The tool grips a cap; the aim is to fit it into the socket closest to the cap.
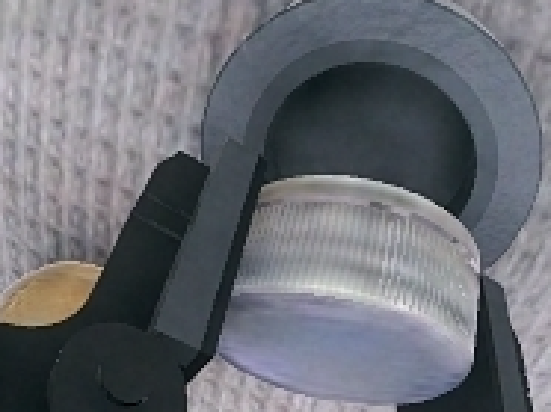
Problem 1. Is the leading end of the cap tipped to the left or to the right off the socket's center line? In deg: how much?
0°
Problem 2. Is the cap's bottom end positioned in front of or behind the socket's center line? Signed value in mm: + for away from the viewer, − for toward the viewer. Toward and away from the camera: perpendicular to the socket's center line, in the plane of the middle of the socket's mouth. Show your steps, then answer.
Leading end at [350, 258], socket at [368, 168]
Gap along the axis ≈ 26.0 mm
Pushed straight in, it lands at [363, 186]
Its miss has a component of 19.3 px away from the viewer
Scale that way ≈ 4.64 px/mm
Offset = 19.3 / 4.64 = 4.2 mm
So: 4.2
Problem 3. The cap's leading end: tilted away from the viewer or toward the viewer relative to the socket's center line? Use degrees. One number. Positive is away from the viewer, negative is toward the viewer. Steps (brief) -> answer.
Leading end at [350, 258]
10 mm back along its center line: [339, 314]
If it were straight, that would be at [343, 295]
The difference has a component of 22.9 px away from the viewer
At about 5.41 px/mm, that's 22.9 / 5.41 = 4.2 mm
Its back end leans asin(4.2 / 10) = 25° that way, so its leading end points toward the viewer
So: -25
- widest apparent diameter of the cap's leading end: 255 px
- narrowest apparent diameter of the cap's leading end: 138 px
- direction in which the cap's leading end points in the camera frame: [0.19, -0.69, 0.69]
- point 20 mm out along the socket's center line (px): [360, 217]
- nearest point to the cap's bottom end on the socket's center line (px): [356, 235]
